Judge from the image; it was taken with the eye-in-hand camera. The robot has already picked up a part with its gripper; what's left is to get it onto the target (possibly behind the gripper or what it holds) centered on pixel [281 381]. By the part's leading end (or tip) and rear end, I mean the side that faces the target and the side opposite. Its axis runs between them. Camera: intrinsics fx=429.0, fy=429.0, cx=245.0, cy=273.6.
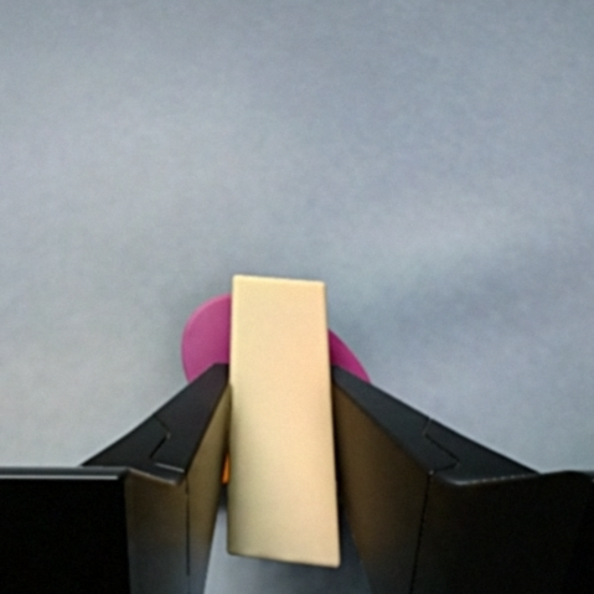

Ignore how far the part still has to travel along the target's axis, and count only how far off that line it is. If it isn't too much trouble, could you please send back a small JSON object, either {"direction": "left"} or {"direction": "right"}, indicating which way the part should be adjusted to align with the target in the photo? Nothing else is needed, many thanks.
{"direction": "right"}
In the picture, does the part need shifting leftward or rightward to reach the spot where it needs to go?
It needs shifting rightward.
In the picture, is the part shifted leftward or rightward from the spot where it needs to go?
It's shifted leftward.
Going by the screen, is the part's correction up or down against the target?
The correction is up on the screen.
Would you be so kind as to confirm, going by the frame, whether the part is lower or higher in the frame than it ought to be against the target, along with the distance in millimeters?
Lower, 7 mm
